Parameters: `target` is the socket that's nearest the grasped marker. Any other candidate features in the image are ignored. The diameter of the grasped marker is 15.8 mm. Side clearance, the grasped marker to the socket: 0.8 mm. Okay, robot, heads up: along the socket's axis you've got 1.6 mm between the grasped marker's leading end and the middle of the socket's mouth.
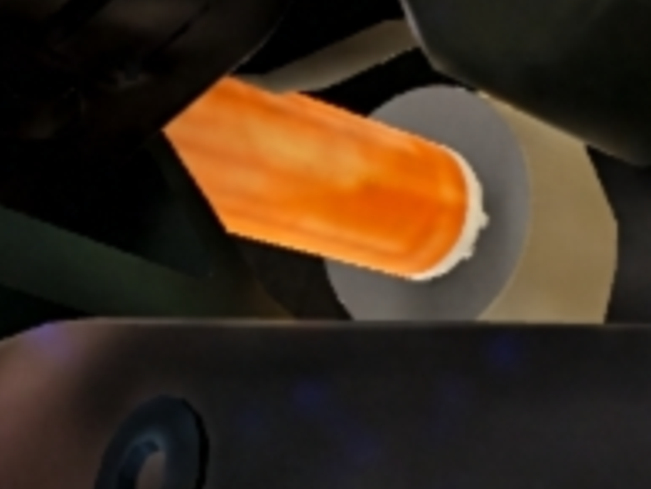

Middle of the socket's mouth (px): (421,210)
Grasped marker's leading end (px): (449,218)
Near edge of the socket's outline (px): (477,228)
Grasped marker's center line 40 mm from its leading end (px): (230,150)
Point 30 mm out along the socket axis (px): (271,163)
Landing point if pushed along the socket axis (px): (456,220)
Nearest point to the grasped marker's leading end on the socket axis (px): (414,208)
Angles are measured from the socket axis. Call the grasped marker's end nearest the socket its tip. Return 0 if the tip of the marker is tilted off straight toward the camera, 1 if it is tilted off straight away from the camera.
0
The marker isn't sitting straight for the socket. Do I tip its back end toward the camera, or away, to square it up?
Toward
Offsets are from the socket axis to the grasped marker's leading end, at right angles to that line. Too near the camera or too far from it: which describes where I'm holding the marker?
Too near the camera.
